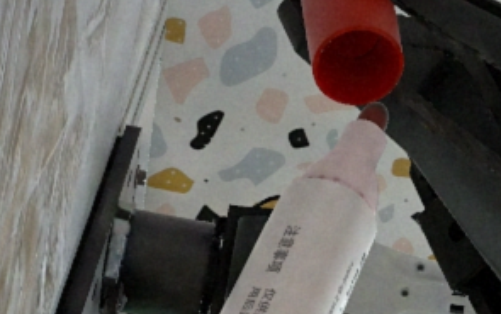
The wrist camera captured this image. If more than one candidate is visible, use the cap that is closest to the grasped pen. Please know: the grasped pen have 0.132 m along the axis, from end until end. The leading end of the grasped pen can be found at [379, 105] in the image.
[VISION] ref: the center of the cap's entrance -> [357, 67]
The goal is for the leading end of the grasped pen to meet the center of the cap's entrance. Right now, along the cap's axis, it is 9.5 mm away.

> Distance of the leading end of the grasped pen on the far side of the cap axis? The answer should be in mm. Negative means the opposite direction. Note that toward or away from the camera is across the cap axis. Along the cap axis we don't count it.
2
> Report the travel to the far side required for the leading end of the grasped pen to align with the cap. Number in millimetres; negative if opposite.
-2
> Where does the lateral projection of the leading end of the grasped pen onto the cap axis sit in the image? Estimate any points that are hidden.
[362, 97]
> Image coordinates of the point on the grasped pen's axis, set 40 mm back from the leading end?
[297, 280]
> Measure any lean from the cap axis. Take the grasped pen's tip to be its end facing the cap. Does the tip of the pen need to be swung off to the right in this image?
No.
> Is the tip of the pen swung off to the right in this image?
Yes.
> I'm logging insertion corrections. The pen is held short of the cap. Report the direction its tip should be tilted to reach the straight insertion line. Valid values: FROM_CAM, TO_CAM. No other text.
FROM_CAM
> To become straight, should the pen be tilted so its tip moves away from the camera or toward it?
It should be tilted so its tip moves away from the camera.
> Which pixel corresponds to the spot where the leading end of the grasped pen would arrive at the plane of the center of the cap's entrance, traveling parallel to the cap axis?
[374, 74]
